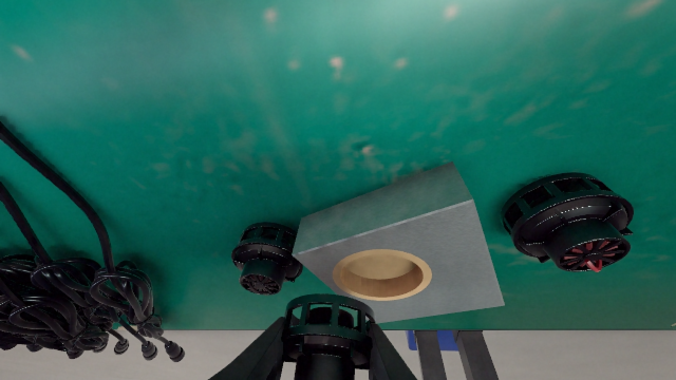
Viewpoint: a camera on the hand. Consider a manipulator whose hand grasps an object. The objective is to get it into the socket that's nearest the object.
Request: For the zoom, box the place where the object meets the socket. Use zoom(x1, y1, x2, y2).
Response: zoom(220, 110, 490, 380)
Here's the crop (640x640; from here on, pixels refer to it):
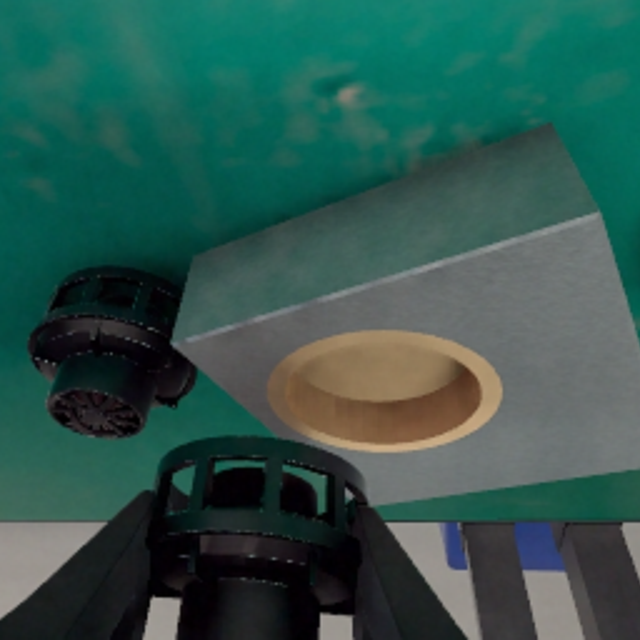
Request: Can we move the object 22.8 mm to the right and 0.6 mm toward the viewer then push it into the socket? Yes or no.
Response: Yes. It's already straight, so go ahead.
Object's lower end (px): (261, 482)
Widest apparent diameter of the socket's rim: 197 px
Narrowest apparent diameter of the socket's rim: 101 px
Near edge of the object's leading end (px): (253, 434)
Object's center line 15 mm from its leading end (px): (252, 580)
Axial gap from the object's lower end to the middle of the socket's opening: 17.1 mm
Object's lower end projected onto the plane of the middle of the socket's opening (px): (269, 396)
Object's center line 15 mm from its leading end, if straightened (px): (252, 579)
